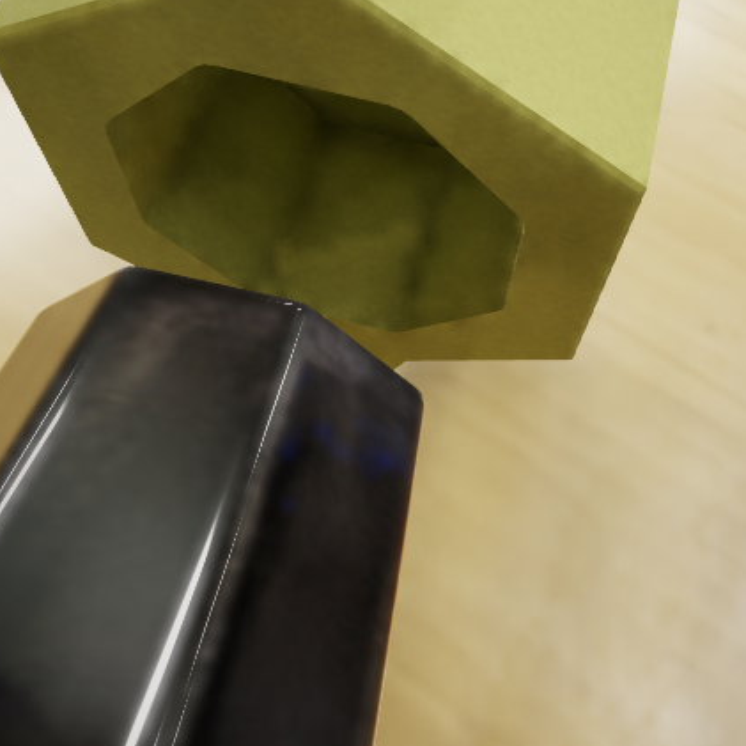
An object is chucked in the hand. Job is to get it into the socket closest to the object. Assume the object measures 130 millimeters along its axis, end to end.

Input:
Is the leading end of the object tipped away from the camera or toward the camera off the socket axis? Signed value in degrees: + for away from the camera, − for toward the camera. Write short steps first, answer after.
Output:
If it were straight, the object would be seen about 70° from end-on
It's seen about 64° from end-on
Its tail end leans 70 - 64 = 6° toward the camera, so its leading end points away from the camera
Answer: 6
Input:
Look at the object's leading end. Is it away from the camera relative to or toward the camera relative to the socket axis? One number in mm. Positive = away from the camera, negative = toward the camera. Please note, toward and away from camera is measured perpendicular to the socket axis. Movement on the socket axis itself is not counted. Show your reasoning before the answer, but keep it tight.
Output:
Leading end at (240, 387), socket at (317, 223)
Gap along the axis ≈ 25.0 mm
Pushed straight in, it lands at (296, 235)
Its miss has a component of 18.7 px away from the camera
Scale that way ≈ 3.47 px/mm
Offset = 18.7 / 3.47 = 5.4 mm
Answer: 5.4
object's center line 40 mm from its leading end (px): (125, 692)
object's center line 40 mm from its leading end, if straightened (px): (125, 696)
